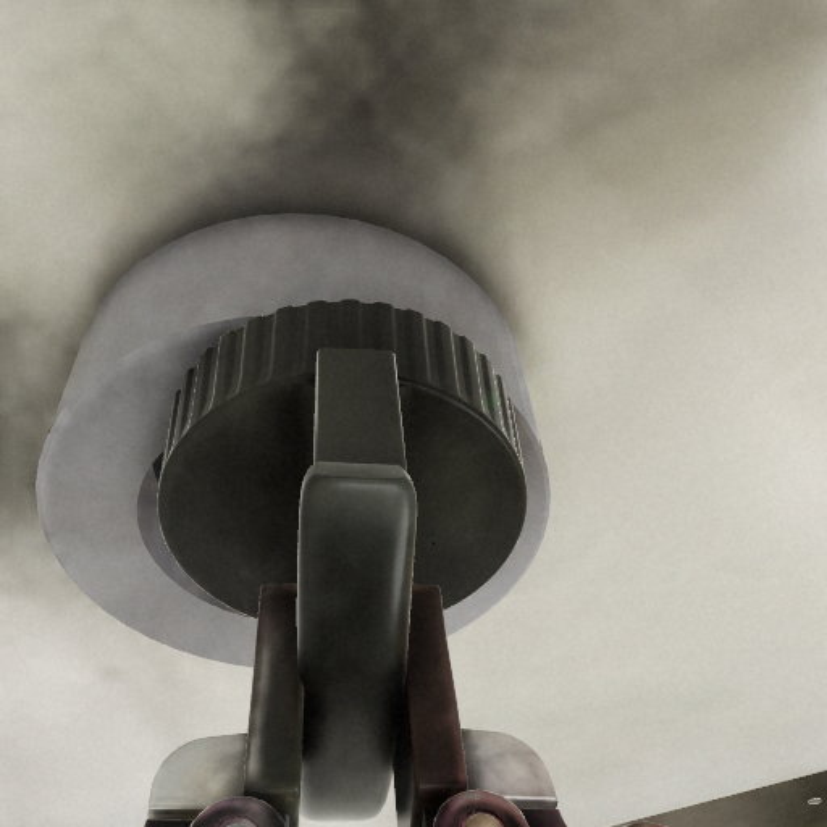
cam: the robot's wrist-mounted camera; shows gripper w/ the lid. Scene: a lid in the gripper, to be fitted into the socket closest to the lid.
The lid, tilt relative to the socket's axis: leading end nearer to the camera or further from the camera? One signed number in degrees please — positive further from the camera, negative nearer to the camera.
1

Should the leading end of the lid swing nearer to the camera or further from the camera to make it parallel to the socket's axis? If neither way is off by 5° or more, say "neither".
neither

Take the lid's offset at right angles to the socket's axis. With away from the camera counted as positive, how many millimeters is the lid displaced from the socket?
-26.7 mm

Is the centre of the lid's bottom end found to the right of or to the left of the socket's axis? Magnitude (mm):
8.9 mm right

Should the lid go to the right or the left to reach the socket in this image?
The left

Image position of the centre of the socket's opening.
(299, 526)

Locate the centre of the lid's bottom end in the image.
(344, 443)

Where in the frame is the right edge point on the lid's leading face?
(512, 445)

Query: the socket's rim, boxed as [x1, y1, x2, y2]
[136, 404, 457, 623]

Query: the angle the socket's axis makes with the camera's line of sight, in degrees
47

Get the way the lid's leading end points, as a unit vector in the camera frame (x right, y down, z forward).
[-0.07, -0.63, 0.77]

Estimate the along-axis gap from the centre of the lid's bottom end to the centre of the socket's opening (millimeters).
1.9

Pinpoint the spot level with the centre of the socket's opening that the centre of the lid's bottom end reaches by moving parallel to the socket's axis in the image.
(344, 436)

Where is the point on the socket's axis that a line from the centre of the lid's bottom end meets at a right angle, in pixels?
(299, 532)

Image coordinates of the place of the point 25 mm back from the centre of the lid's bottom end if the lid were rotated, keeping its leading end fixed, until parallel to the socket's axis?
(344, 535)
